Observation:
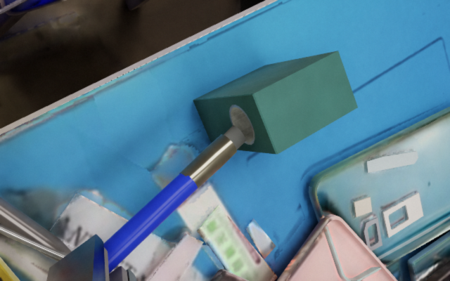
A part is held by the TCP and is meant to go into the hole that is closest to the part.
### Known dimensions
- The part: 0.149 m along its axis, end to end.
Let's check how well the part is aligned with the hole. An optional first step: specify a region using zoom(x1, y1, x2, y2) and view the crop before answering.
zoom(150, 80, 270, 200)
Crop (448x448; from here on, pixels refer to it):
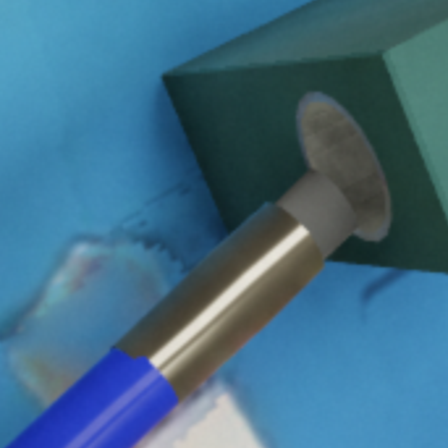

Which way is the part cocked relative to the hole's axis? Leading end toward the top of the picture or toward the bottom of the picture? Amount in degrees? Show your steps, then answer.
Leading end at (333, 199)
30 mm back along its center line: (126, 394)
If it were straight, that would be at (87, 332)
The difference has a component of 73.5 px toward the bottom of the picture
At about 10.2 px/mm, that's 73.5 / 10.2 = 7.2 mm
Its back end leans asin(7.2 / 30) = 14° that way, so its leading end points toward the top of the picture
Answer: up, 14°

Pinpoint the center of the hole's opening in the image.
(342, 167)

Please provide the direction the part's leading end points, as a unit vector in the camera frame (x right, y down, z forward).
[0.69, -0.64, 0.33]

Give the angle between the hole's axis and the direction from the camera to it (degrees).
64°

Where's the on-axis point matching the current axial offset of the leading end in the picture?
(320, 179)

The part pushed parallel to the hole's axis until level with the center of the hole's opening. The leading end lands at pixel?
(356, 187)
